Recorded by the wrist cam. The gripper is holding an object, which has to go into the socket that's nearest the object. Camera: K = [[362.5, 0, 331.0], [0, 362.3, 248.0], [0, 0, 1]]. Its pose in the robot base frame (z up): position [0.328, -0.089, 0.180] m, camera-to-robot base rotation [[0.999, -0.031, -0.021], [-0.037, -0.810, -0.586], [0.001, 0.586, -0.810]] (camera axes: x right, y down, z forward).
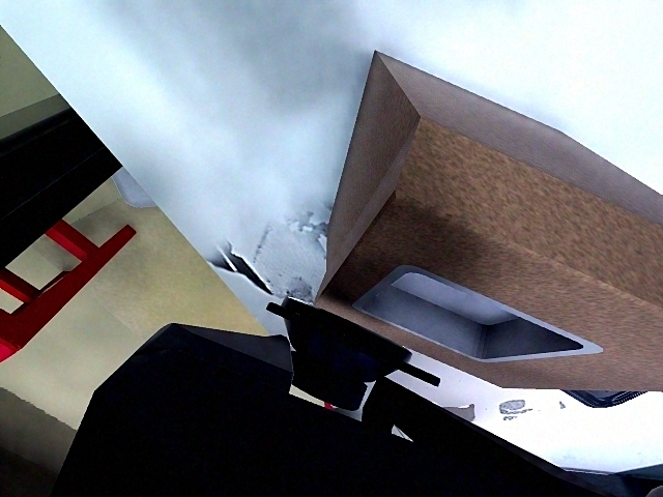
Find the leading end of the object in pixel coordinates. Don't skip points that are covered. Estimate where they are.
[348, 321]

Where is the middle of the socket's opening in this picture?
[452, 324]

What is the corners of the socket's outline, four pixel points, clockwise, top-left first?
[358, 308], [411, 269], [591, 348], [479, 359]

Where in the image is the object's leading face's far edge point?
[355, 327]

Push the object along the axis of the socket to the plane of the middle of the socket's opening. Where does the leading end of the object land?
[359, 292]

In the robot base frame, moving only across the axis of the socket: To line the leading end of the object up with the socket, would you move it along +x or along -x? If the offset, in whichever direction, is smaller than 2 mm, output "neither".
+x

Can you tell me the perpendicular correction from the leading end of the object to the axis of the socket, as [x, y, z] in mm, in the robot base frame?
[31.1, -5.9, 10.9]

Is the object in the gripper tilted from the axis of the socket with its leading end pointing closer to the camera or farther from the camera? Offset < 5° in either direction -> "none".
Closer

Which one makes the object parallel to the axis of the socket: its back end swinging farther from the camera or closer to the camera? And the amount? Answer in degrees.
Closer, 10°

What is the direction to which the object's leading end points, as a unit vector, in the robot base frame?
[0.43, 0.59, -0.69]

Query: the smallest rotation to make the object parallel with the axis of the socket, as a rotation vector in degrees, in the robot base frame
[-10, 5, -2]

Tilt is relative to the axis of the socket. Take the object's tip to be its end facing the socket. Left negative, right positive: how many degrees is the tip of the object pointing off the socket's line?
5°

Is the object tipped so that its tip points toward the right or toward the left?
Its tip points toward the right.

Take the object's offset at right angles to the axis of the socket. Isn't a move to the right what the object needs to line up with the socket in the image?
Yes

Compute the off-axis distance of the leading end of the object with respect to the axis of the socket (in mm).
33.5 mm

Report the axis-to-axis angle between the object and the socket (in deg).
11°
